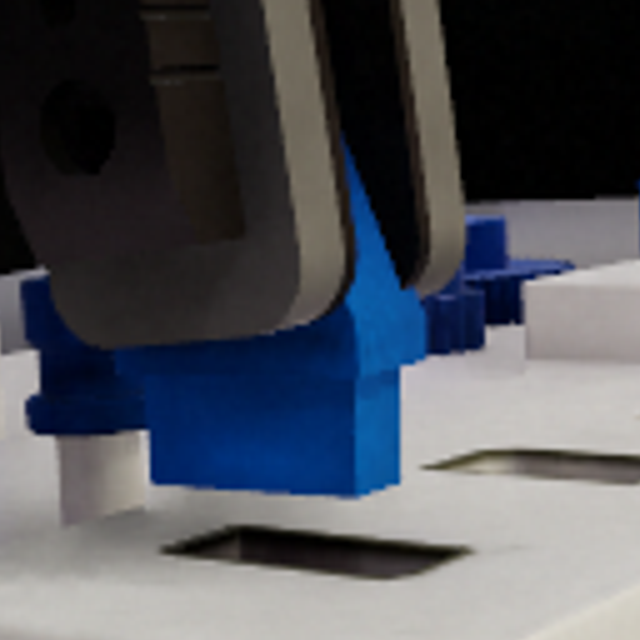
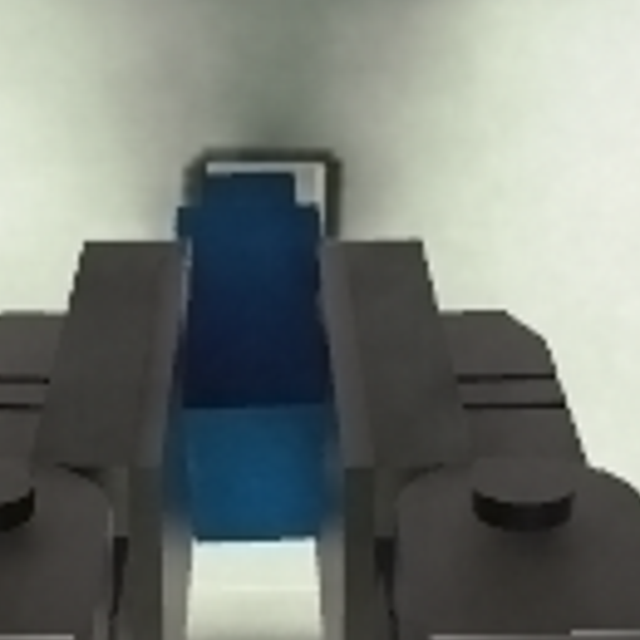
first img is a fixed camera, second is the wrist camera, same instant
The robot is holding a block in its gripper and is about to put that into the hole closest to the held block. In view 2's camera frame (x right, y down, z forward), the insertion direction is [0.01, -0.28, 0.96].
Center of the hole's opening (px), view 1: (311, 550)
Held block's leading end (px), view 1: (274, 484)
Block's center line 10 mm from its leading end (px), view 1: (267, 348)
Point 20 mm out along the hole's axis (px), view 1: (296, 276)
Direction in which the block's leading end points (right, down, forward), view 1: [0.06, 0.98, 0.18]
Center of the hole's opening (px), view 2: (262, 291)
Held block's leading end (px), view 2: (257, 286)
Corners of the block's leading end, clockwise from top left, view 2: (200, 173), (294, 166), (312, 394), (222, 401)
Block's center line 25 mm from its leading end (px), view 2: (262, 466)
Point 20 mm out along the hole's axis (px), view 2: (265, 425)
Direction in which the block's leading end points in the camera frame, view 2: [0.01, -0.28, 0.96]
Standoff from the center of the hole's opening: 4.8 mm
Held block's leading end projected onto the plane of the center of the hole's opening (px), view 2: (256, 257)
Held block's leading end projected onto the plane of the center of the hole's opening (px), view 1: (278, 548)
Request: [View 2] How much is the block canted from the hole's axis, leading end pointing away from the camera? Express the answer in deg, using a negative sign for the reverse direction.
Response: 0
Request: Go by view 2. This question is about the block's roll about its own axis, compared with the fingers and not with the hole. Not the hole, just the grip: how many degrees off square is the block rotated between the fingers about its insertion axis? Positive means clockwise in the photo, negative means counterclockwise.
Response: -4°
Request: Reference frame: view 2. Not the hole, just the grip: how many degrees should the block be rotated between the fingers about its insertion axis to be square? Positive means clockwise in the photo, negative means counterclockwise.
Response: 4°
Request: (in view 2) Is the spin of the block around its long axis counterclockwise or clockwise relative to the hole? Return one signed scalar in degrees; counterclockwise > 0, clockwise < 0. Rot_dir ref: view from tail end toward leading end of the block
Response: 6
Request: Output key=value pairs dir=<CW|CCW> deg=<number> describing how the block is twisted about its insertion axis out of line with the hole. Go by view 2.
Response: dir=CCW deg=6
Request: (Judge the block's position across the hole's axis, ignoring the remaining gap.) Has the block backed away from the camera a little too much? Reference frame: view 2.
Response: No
